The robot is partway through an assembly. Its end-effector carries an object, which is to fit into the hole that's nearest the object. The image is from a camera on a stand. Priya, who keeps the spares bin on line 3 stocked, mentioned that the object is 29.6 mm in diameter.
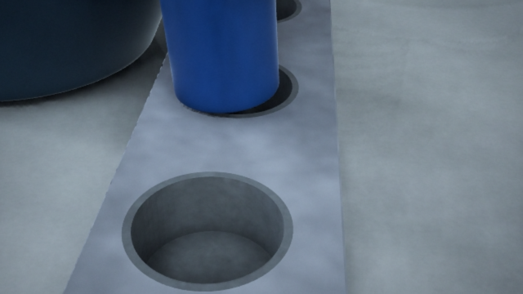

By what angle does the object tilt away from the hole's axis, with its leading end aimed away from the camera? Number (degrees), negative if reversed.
-1

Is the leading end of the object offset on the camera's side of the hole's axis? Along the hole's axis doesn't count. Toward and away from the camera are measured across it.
yes

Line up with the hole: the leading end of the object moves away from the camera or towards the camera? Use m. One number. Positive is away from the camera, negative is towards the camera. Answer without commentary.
0.0032

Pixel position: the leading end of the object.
[226, 85]

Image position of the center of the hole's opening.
[237, 84]

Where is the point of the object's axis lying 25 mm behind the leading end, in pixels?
[218, 1]

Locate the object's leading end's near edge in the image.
[226, 114]

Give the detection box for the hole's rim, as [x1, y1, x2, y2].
[182, 58, 292, 114]

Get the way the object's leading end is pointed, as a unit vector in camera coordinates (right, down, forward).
[0.05, 0.81, 0.58]

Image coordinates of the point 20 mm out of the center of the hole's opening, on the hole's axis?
[237, 19]

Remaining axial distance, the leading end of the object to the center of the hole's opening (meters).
0.0013 m

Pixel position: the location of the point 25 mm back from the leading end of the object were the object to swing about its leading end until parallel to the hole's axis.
[226, 2]

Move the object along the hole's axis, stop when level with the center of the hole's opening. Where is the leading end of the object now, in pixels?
[226, 89]
